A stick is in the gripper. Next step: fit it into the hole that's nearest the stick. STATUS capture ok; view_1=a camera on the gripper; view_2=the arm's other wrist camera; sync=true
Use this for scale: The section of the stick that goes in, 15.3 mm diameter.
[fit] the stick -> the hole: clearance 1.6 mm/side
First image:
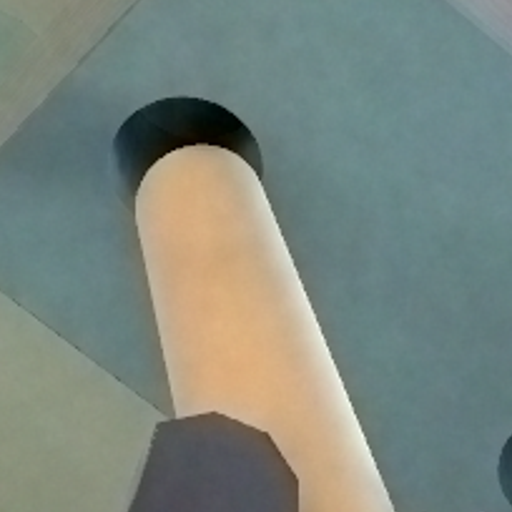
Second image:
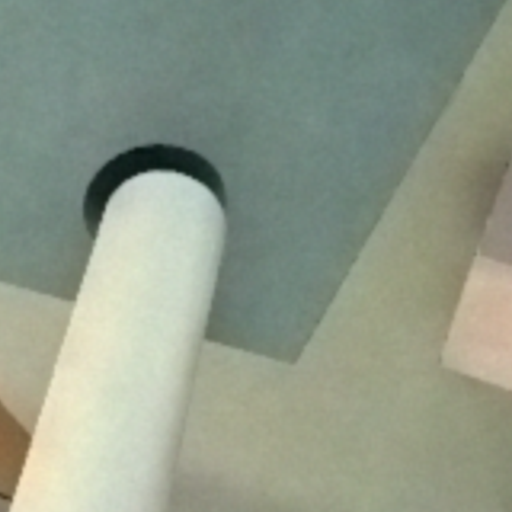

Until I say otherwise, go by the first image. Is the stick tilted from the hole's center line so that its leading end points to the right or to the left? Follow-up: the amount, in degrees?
7.1 deg left
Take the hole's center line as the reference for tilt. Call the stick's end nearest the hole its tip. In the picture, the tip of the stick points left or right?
left
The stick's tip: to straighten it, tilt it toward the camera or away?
Toward, by 11.7°.
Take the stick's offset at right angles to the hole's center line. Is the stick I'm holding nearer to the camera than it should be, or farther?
It's farther than it should be.
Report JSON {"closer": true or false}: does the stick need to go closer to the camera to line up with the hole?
{"closer": true}
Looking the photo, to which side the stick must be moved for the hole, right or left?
Left
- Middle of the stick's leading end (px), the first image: x=199, y=206
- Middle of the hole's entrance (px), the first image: x=185, y=166
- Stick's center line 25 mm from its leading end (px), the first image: x=221, y=274
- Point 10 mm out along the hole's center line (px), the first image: x=180, y=205
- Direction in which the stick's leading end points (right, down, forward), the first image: [-0.09, -0.22, 0.97]
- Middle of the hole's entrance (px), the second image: x=154, y=205
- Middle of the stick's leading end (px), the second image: x=165, y=223
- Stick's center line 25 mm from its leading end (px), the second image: x=136, y=334
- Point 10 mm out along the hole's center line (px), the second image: x=162, y=251
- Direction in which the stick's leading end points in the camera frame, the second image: [0.17, -0.53, 0.83]
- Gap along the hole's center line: 7 mm
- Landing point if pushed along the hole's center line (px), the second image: x=159, y=190
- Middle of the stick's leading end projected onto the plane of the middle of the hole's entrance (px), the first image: x=202, y=177
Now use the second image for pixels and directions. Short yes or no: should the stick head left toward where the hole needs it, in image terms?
Yes
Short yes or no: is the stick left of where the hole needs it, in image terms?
No
